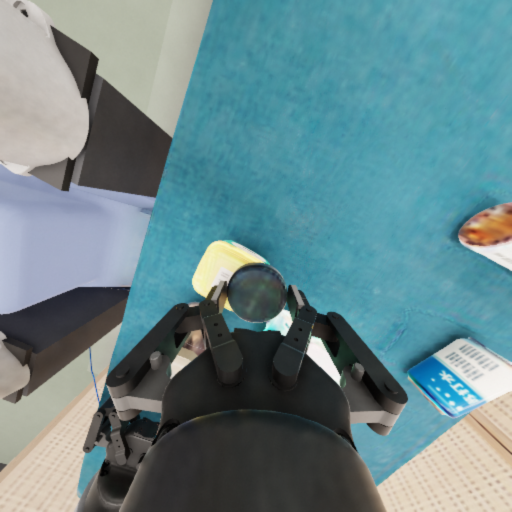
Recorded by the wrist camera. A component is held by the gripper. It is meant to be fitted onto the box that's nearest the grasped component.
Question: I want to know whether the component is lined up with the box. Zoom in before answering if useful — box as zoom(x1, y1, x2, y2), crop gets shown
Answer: zoom(170, 180, 380, 390)
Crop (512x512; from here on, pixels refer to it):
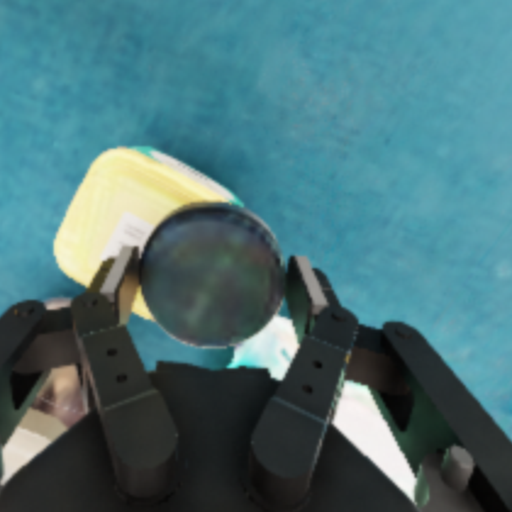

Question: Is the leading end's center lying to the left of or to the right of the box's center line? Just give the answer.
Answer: Right

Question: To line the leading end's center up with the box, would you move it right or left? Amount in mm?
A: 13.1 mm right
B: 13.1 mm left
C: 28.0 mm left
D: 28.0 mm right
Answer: C

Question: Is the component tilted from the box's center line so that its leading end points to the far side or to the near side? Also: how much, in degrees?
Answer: Far side, 1°

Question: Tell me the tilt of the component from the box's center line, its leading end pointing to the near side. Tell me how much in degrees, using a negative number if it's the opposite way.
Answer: -1

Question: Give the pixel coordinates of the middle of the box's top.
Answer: (153, 253)

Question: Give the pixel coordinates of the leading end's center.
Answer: (211, 269)

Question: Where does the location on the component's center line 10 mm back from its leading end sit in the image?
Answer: (211, 279)

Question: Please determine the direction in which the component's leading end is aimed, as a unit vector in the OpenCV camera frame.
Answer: [0.02, -0.24, 0.97]

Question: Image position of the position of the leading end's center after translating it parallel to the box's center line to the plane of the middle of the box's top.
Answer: (211, 267)

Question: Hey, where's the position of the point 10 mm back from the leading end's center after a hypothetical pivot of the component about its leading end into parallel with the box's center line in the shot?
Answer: (210, 280)
